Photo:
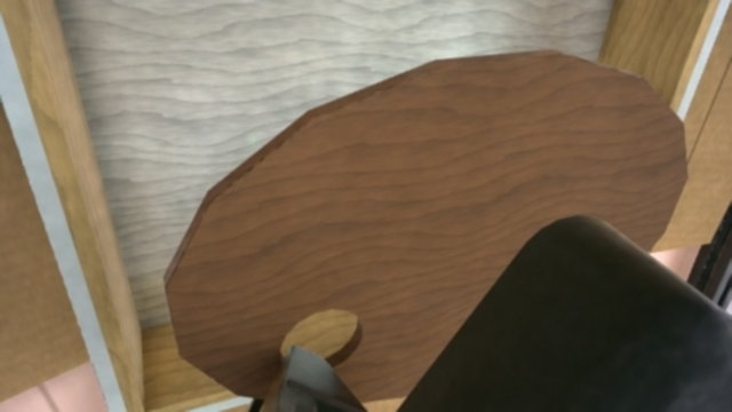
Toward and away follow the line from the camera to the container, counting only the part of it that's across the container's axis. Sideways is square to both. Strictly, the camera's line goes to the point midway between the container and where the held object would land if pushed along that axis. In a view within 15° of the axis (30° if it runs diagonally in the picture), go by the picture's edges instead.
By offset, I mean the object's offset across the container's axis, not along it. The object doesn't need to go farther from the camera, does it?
No, it doesn't.
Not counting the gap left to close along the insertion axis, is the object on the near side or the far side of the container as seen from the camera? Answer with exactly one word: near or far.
far
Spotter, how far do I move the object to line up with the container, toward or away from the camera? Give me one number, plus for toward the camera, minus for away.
+6.1 mm
